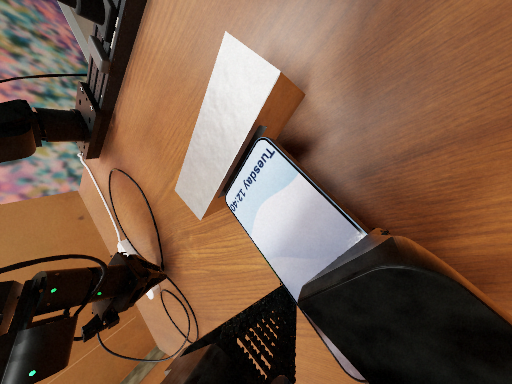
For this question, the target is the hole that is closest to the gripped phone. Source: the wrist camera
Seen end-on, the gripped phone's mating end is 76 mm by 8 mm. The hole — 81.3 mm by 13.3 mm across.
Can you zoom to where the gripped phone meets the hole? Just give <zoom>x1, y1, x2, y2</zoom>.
<zoom>140, 40, 390, 290</zoom>
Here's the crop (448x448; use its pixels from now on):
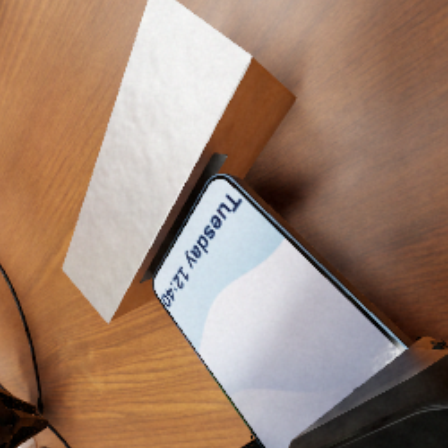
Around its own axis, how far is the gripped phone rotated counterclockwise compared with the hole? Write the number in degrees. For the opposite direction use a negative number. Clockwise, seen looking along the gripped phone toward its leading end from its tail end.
1
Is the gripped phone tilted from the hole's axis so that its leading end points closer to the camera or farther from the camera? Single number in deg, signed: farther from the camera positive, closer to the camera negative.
9
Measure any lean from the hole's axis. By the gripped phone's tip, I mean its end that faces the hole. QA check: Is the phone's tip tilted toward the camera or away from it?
The tip is tilted 9° away from the camera.
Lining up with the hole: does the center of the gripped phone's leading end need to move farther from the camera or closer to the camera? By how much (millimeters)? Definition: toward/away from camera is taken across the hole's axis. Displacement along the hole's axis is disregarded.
Can't tell exactly from this view: probably between 1.0 mm closer and 9.0 mm farther. I'd look again from closer, or from another side.
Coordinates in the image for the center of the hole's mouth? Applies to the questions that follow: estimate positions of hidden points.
(178, 227)
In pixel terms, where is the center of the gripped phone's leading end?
(182, 233)
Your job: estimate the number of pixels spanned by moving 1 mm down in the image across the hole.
2.0
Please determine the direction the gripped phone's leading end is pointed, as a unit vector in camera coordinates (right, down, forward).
[-0.59, -0.72, 0.35]
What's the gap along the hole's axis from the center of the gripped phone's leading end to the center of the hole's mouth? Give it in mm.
4.5 mm
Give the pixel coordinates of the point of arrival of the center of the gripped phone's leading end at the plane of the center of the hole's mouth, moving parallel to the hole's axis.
(176, 227)
